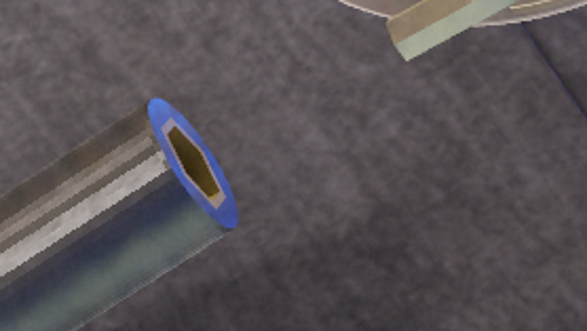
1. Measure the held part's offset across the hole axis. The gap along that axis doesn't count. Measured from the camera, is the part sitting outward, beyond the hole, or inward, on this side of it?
Outward

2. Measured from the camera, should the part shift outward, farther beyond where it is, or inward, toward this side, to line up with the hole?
Inward

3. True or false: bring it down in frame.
False

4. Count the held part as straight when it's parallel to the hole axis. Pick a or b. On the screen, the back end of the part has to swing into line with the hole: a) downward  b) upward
b

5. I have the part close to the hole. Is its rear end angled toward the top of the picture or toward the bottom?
Bottom

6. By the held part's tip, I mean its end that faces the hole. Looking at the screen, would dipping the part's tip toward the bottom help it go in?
Yes
